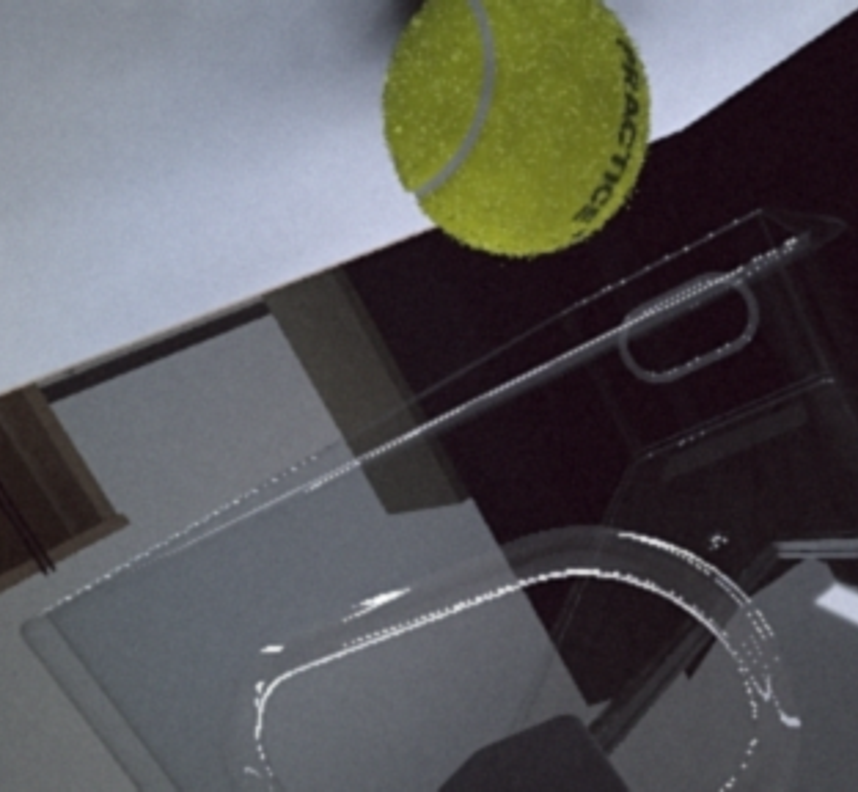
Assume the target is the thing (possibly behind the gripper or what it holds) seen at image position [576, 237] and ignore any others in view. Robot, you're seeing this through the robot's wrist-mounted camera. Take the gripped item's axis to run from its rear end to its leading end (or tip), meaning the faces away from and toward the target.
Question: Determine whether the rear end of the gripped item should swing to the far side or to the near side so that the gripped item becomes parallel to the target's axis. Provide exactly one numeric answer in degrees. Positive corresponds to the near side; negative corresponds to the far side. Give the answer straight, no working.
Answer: -0.4

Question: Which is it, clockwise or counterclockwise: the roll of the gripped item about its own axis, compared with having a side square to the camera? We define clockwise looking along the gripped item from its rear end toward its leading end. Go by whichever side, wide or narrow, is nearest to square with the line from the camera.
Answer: counterclockwise

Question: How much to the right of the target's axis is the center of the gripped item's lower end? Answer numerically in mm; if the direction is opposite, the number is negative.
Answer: -3.3

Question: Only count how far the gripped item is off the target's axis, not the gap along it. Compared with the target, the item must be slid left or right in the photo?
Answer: Right
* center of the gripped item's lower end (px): x=594, y=301
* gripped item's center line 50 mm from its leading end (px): x=682, y=473
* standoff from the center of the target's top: 16.5 mm
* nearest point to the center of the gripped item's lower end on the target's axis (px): x=605, y=295
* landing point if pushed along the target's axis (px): x=564, y=242
